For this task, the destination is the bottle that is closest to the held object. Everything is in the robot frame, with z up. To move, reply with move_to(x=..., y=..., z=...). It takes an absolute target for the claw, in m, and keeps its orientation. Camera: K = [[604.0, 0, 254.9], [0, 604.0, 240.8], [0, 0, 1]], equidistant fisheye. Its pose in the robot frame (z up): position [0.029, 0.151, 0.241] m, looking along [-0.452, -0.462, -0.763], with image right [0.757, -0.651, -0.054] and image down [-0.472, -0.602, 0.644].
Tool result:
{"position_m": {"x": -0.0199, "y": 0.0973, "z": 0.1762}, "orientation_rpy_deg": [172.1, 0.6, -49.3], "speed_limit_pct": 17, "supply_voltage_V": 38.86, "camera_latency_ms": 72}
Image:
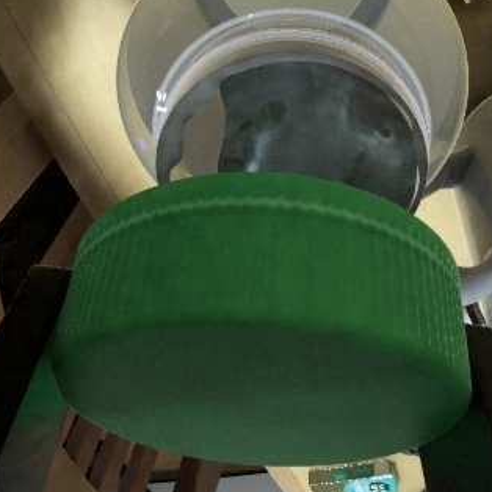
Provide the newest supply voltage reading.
38.86 V
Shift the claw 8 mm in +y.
move_to(x=-0.0199, y=0.1053, z=0.1762)
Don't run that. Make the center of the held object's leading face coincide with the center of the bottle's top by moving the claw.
move_to(x=-0.0128, y=0.1002, z=0.1529)
